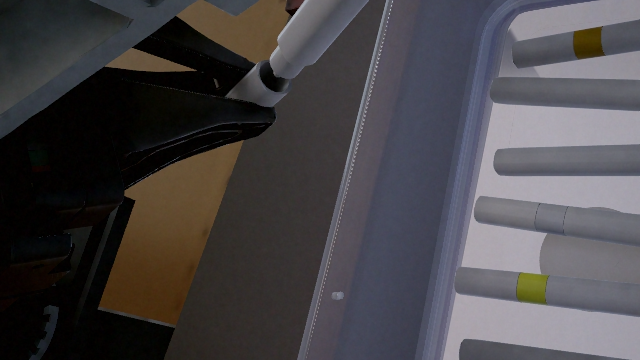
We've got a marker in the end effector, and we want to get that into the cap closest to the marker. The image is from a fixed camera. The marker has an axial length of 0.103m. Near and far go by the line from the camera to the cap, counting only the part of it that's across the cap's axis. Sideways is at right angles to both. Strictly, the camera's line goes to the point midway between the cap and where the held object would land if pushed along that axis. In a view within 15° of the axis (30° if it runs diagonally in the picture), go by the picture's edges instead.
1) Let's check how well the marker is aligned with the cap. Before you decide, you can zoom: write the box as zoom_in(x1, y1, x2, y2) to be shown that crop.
zoom_in(240, 0, 370, 130)
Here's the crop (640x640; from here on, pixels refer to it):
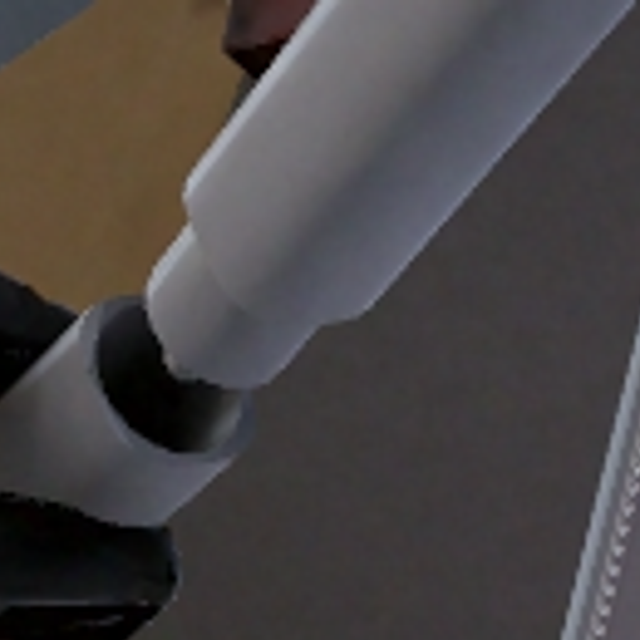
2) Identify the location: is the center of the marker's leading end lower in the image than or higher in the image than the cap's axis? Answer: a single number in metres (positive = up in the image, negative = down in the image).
0.000
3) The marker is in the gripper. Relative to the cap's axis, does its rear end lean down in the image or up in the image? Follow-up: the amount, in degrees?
up, 5 degrees
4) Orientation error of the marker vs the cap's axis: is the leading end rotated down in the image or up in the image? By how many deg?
down, 5 degrees
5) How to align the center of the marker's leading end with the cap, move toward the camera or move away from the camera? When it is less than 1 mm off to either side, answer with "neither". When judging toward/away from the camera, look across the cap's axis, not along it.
neither
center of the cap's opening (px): (169, 378)
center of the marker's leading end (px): (178, 369)
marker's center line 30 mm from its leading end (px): (391, 104)
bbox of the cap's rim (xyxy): [95, 303, 240, 454]
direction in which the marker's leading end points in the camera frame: [-0.47, 0.40, 0.79]
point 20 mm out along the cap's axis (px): (331, 226)
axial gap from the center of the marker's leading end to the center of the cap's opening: 0.001 m
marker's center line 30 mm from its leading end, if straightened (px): (433, 131)
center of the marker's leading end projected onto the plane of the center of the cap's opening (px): (171, 375)
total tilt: 6 degrees
